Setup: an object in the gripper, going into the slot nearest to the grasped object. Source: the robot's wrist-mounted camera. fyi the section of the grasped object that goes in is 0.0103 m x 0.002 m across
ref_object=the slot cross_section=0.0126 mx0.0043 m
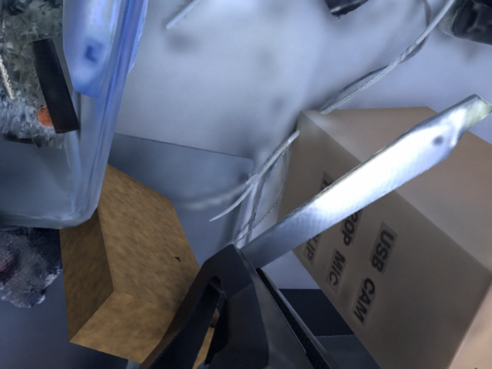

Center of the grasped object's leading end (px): (195, 294)
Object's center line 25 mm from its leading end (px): (247, 260)
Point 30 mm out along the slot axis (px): (248, 242)
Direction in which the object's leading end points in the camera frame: [-0.78, 0.54, 0.32]
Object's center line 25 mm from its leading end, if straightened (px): (239, 246)
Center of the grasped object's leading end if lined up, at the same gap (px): (196, 298)
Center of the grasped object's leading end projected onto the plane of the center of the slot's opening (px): (193, 296)

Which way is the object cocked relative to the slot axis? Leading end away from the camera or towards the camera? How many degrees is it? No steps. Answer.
7.6° away

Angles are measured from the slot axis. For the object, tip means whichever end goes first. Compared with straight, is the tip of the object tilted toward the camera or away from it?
The tip is tilted 7.6° away from the camera.

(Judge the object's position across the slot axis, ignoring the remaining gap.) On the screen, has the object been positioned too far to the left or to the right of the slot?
It has been positioned too far to the left.

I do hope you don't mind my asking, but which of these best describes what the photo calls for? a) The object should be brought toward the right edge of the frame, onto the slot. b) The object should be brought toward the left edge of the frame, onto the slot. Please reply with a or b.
a

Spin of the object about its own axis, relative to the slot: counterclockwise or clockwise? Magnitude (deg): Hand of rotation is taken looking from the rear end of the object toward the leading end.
12.9° clockwise

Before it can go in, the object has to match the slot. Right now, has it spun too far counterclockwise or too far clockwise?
clockwise

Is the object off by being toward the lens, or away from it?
Away from the lens, 2 mm.

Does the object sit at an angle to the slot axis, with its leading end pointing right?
No

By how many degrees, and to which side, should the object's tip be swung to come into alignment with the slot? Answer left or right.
12.9 degrees, right
